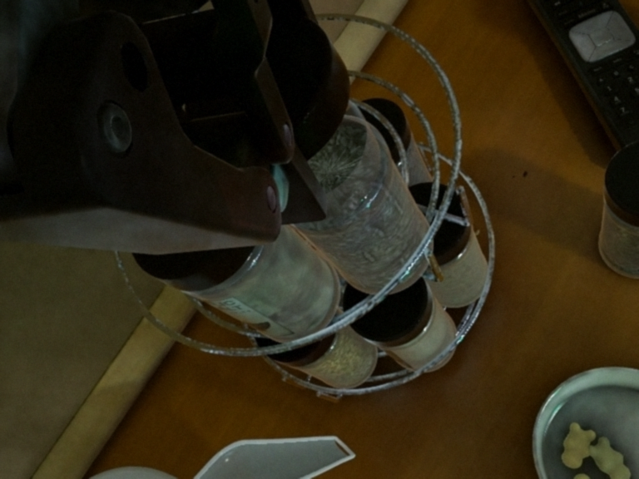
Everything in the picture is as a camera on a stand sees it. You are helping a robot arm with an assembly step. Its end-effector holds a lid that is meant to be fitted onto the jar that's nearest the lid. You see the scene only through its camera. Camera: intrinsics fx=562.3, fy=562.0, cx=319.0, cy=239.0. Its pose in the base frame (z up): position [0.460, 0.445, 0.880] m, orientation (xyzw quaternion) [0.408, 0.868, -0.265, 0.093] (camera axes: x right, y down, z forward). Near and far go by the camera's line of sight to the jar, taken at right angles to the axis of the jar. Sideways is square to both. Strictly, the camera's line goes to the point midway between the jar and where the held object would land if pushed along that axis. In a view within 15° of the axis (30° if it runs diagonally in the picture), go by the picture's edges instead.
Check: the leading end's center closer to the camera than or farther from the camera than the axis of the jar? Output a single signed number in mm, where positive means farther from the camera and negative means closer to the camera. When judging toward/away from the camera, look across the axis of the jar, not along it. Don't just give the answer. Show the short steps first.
Leading end at (276, 108), jar at (323, 168)
Gap along the axis ≈ 36.2 mm
Pushed straight on, it lands at (324, 170)
Its miss has a component of 2.3 px closer to the camera
Scale that way ≈ 2.37 px/mm
Offset = 2.3 / 2.37 = 1.0 mm
Final answer: -1.0

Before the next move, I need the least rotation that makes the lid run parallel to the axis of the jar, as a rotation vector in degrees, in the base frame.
[-1, -2, 0]

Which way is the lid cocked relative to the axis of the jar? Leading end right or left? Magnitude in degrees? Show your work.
Leading end at (276, 108)
10 mm back along its center line: (258, 87)
If it were straight, that would be at (259, 86)
The difference has a component of 1.6 px left
At about 3.77 px/mm, that's 1.6 / 3.77 = 0.4 mm
Its top leans asin(0.4 / 10) = 2° that way, so its leading end points right
Final answer: 2 degrees right

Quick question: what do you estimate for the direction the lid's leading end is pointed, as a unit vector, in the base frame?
[-0.04, 0.02, -1.00]

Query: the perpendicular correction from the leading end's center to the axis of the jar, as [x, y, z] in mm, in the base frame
[-0.5, -0.9, 0.0]

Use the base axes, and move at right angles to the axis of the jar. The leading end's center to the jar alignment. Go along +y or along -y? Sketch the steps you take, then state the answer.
Move right ≈ 0.3 mm, along [-0.97, 0.25, 0.00]
Move farther from the camera ≈ 1.0 mm, along [-0.25, -0.97, 0.00]
y: 0.3 × 0.25 + 1.0 × -0.97 = -0.9 mm
Final answer: -y
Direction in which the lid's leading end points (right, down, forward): [0.42, 0.36, 0.83]
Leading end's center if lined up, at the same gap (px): (275, 105)
